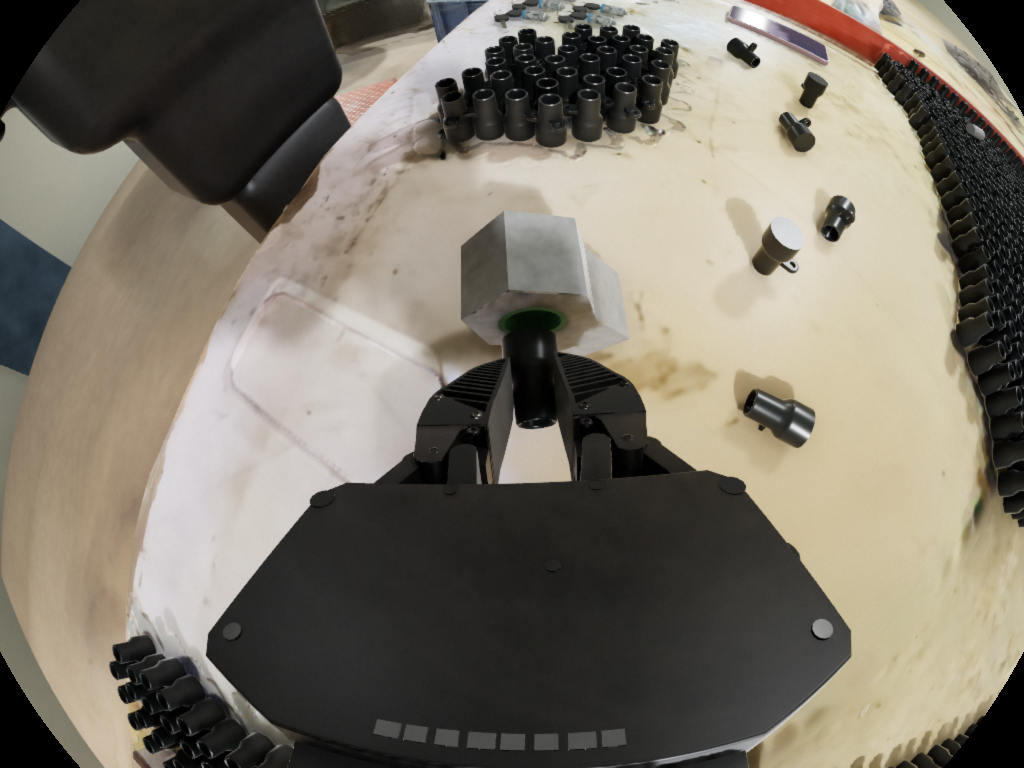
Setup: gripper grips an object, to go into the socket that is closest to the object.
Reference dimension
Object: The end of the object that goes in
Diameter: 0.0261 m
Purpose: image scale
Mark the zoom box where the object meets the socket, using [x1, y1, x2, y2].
[480, 260, 650, 430]
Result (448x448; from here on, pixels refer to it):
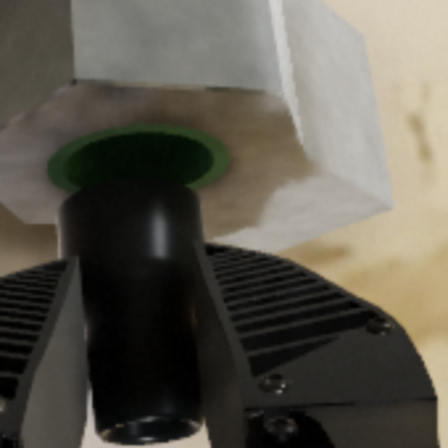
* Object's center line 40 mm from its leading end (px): x=150, y=426
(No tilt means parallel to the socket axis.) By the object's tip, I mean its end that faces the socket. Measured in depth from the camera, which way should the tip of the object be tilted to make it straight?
Toward the camera
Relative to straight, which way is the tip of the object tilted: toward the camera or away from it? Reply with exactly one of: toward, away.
away
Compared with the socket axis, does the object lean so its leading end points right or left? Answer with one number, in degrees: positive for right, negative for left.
-1.4
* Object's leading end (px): x=128, y=211
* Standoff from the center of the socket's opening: 6.3 mm
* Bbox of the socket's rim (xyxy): [63, 132, 212, 195]
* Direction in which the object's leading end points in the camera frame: [-0.07, -0.94, 0.34]
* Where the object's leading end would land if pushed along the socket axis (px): x=126, y=180
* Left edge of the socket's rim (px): x=62, y=172
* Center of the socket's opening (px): x=138, y=166
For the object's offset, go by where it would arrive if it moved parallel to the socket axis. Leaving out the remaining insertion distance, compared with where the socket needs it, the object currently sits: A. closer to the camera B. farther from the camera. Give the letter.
B
